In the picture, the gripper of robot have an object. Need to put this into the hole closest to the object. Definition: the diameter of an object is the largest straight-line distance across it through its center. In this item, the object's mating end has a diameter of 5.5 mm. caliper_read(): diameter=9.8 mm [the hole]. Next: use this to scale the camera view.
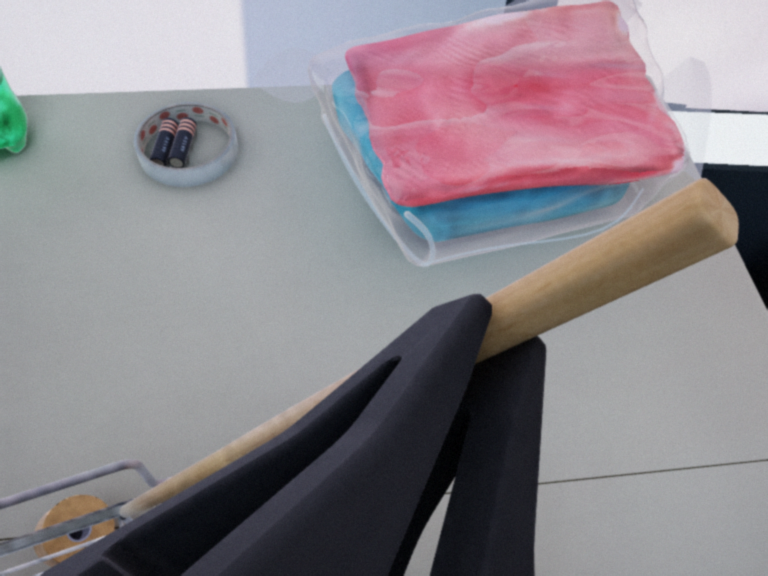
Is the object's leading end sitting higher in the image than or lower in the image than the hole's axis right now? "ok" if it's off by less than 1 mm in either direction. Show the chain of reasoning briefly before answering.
Leading end at (125,511), hole at (79,529)
Gap along the axis ≈ 103.5 mm
Pushed straight in, it lands at (81,532)
Its miss has a component of 3.0 px down in the image
Scale that way ≈ 2.14 px/mm
Offset = 3.0 / 2.14 = 1.4 mm
Answer: lower
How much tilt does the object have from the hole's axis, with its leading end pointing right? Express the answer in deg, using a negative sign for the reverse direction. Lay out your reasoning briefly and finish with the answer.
Leading end at (125,511)
50 mm back along its center line: (170,488)
If it were straight, that would be at (159,495)
The difference has a component of 9.6 px right
At about 3.12 px/mm, that's 9.6 / 3.12 = 3.1 mm
Its tail end leans asin(3.1 / 50) = 4° that way, so its leading end points left
Answer: -4
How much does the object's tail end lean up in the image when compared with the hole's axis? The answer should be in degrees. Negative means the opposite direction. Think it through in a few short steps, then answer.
Leading end at (125,511)
50 mm back along its center line: (170,488)
If it were straight, that would be at (159,495)
The difference has a component of 7.2 px up in the image
At about 3.22 px/mm, that's 7.2 / 3.22 = 2.2 mm
Its tail end leans asin(2.2 / 50) = 3° that way, so its leading end points down in the image
Answer: 3
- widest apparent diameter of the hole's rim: 22 px
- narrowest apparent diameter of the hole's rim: 19 px
